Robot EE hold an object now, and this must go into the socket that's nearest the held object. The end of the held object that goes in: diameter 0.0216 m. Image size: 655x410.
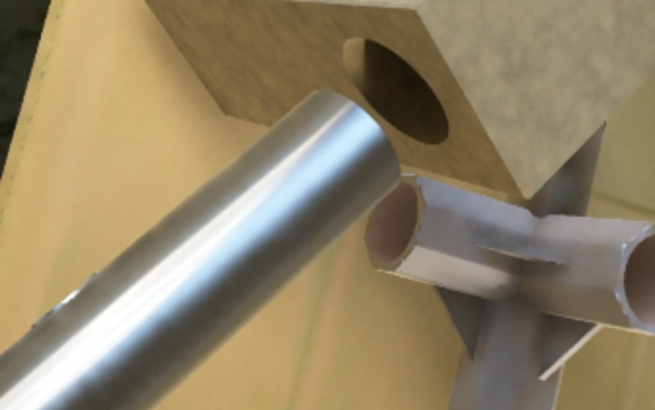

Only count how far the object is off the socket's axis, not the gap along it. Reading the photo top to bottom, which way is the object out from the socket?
Toward the bottom
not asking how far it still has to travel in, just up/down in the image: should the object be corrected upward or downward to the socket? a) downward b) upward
b
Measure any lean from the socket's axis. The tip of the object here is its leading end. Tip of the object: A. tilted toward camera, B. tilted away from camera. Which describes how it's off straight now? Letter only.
B
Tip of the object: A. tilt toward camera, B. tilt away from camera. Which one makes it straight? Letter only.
A
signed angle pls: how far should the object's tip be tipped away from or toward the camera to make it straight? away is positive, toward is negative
-6°
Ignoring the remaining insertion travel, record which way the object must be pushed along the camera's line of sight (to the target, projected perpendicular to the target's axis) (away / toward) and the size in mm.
Away, 2.7 mm
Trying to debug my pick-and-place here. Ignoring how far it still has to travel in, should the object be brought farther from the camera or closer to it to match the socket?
Farther
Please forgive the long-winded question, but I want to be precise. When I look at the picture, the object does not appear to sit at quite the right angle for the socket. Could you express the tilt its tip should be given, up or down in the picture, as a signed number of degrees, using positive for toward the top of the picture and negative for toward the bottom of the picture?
+2°
